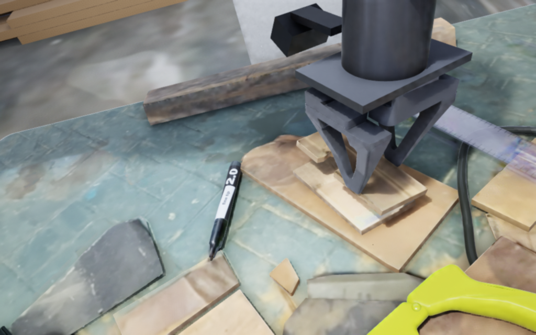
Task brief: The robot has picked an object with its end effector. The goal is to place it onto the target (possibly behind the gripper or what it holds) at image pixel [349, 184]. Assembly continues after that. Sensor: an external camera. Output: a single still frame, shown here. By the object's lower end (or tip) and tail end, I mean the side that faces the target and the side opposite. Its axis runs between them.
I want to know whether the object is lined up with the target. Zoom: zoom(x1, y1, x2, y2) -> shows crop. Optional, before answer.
zoom(250, 60, 510, 320)
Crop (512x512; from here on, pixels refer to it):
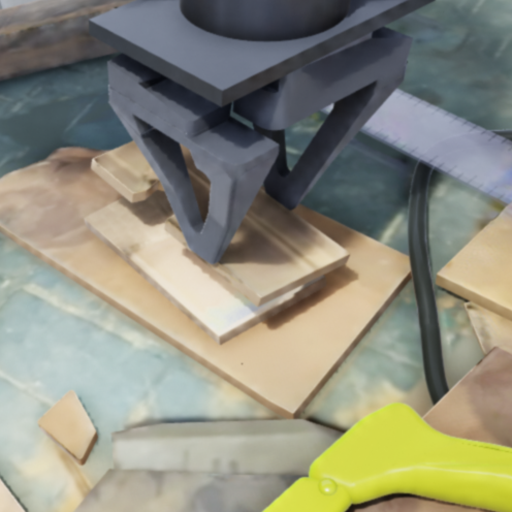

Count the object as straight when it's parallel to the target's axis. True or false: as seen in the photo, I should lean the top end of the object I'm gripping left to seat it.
True

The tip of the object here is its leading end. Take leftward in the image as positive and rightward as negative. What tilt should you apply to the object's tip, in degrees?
-11°

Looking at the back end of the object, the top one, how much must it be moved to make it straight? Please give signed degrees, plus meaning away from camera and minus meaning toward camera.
-3°

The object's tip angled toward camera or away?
toward

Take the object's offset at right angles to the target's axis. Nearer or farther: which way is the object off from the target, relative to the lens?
Nearer
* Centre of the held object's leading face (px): [210, 213]
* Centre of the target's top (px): [195, 244]
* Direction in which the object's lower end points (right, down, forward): [0.03, 0.73, 0.68]
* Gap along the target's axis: 20.3 mm
